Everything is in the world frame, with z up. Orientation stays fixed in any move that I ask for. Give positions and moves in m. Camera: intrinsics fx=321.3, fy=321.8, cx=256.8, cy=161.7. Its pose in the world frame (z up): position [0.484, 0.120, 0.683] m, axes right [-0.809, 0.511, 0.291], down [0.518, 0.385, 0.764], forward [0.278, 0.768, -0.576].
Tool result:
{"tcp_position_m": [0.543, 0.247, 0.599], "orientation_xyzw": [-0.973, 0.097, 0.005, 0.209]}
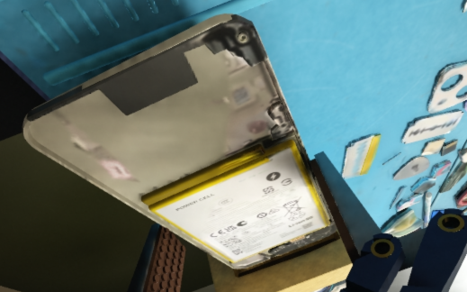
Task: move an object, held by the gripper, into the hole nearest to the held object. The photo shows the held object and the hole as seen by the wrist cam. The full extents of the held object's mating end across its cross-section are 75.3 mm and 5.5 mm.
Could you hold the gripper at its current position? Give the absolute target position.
[0.543, 0.247, 0.599]

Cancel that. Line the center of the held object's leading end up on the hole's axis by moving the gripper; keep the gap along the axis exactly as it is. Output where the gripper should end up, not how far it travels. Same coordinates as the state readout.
[0.543, 0.247, 0.599]
